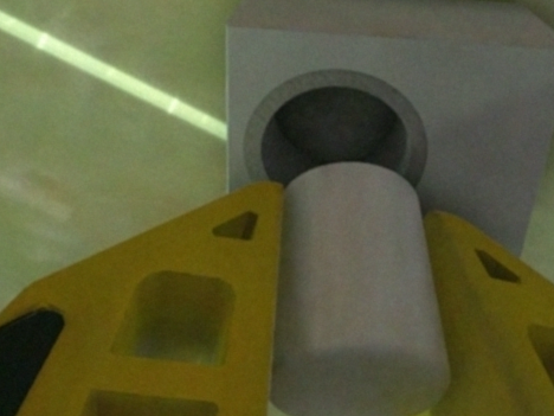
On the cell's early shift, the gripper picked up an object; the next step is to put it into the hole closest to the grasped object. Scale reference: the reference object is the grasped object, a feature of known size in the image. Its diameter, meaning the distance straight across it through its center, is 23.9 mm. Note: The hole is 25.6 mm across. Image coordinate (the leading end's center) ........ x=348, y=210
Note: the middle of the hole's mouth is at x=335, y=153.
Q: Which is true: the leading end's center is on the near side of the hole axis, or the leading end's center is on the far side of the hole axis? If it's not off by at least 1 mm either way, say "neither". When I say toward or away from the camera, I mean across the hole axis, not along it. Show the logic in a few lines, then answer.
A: Leading end at x=348, y=210, hole at x=335, y=153
Gap along the axis ≈ 3.1 mm
Pushed straight in, it lands at x=348, y=198
Its miss has a component of 45.2 px to the far side
Scale that way ≈ 4.8 px/mm
Offset = 45.2 / 4.8 = 9.4 mm
=> far side
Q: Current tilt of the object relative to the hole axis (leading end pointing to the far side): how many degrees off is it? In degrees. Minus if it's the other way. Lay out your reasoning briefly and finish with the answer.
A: Leading end at x=348, y=210
20 mm back along its center line: x=353, y=339
If it were straight, that would be at x=351, y=318
The difference has a component of 24.4 px to the far side
At about 5.48 px/mm, that's 24.4 / 5.48 = 4.5 mm
Its rear end leans asin(4.5 / 20) = 13° that way, so its leading end points to the near side
=> -13
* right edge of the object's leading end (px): x=418, y=209
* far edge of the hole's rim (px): x=336, y=213
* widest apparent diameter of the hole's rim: 150 px
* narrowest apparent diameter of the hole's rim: 127 px
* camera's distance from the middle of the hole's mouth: 8.3 cm
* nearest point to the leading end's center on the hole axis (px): x=335, y=164
